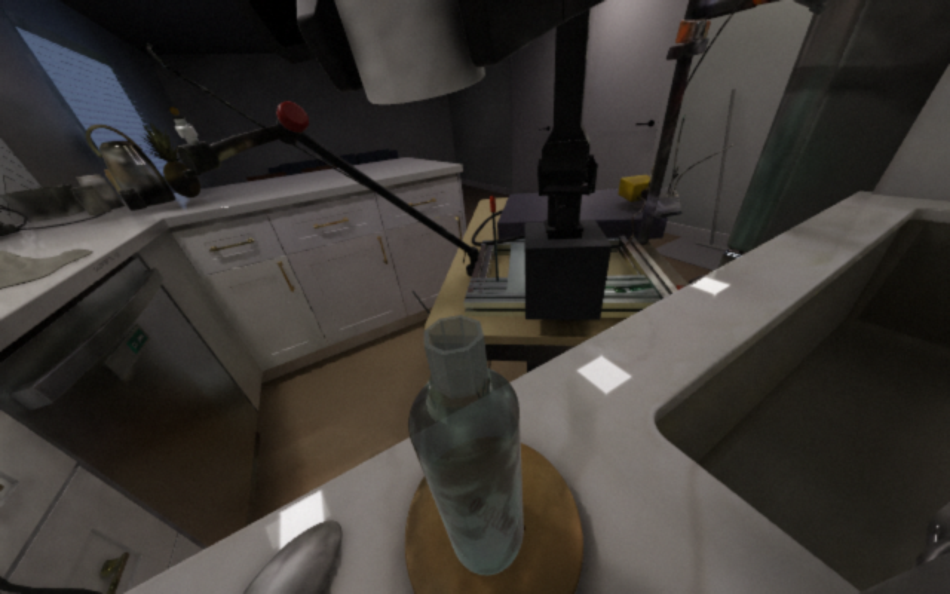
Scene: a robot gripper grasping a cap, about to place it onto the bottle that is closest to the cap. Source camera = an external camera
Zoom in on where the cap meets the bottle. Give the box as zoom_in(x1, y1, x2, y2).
zoom_in(170, 0, 700, 530)
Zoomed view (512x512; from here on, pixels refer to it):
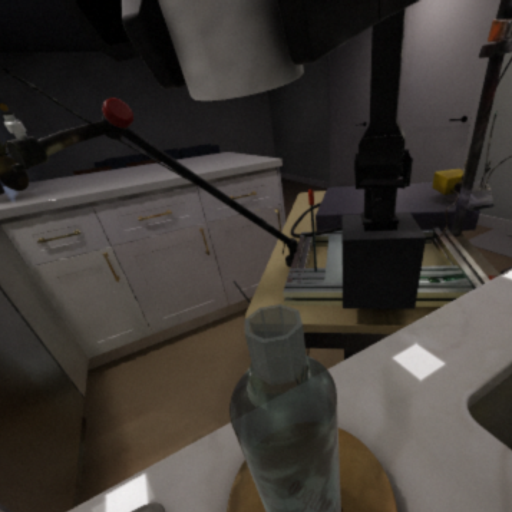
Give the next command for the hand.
Tilt the cap's tail end 5° right and 13° to the far side, pivoting on its bottom. Shift the cap 3.1 mm left and 3.7 mm to the near side. Then push it straight on.
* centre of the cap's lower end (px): [247, 84]
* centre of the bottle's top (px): [272, 321]
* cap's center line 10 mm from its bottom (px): [232, 16]
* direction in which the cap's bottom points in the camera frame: [0.15, 0.69, 0.70]
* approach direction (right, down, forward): [0.10, 0.85, 0.52]
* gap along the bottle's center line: 57.6 mm
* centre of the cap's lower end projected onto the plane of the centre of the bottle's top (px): [281, 312]
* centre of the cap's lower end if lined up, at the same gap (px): [231, 83]
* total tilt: 14°
